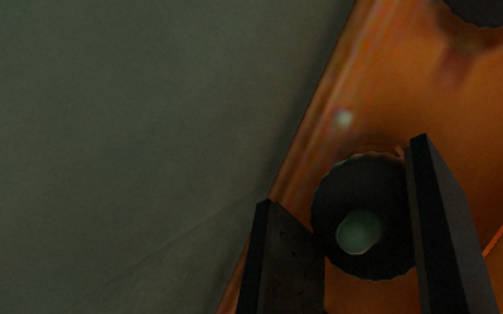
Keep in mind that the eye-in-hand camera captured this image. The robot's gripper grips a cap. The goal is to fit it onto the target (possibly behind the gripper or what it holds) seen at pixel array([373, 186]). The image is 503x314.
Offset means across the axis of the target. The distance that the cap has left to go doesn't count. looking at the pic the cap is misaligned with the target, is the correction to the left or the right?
to the left

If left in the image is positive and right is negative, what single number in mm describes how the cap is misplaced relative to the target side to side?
-9.0 mm

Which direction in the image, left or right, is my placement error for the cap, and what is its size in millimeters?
Right, 9.0 mm

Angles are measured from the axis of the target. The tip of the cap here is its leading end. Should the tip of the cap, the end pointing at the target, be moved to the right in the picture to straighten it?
No

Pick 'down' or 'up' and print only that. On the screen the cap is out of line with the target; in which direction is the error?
up

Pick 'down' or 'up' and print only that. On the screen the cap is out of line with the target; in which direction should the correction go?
down

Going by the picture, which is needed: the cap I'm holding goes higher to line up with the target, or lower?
lower

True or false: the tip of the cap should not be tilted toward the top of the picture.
False

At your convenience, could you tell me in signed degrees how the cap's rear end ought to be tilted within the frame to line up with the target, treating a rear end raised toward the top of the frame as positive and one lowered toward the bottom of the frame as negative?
-3°
